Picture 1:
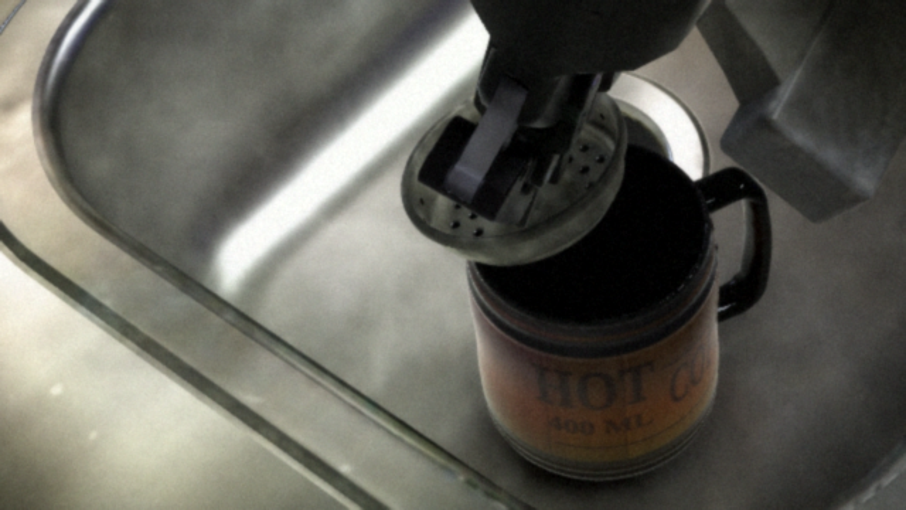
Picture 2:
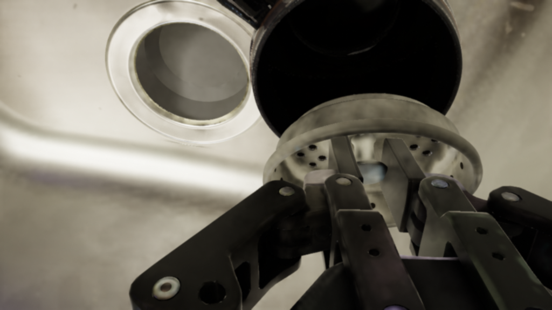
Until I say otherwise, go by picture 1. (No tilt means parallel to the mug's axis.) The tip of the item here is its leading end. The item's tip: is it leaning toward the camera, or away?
toward

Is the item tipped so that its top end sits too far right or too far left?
left

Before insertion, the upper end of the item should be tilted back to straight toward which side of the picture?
Right

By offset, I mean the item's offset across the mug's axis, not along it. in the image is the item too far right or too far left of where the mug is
too far left

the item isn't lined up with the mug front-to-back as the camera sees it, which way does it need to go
forward, toward the camera
